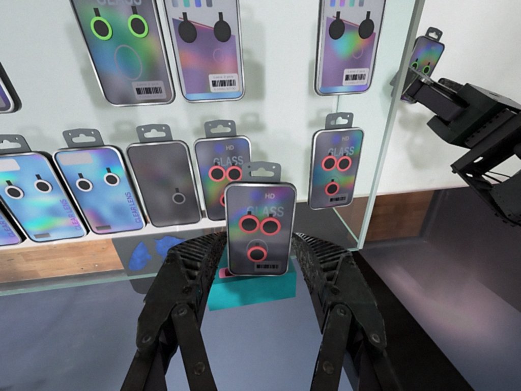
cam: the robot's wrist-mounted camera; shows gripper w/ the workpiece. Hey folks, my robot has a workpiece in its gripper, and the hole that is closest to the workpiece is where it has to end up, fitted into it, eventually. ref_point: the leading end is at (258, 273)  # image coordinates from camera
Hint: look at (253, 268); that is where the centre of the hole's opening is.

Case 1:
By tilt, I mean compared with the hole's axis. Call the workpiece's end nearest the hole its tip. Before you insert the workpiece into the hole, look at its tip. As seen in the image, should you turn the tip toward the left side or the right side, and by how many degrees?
The right side, 5 degrees
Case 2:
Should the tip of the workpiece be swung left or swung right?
It should be swung right.
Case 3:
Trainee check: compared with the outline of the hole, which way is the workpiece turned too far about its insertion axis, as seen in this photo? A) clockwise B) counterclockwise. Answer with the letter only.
A
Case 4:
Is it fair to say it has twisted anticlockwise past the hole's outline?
No
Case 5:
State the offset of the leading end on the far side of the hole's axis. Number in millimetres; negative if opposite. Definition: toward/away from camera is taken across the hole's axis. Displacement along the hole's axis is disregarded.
-11
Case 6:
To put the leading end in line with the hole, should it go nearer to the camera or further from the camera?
further
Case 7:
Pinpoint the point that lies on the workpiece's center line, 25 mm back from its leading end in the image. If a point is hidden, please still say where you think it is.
(258, 252)
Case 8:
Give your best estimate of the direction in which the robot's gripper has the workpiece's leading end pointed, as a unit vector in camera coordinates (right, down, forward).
[-0.03, 0.90, 0.43]
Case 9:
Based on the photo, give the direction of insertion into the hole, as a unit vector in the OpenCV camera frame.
[0.05, 0.89, 0.46]
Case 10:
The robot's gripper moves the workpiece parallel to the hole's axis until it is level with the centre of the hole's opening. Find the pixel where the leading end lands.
(258, 277)
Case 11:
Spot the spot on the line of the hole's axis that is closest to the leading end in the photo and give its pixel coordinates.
(253, 264)
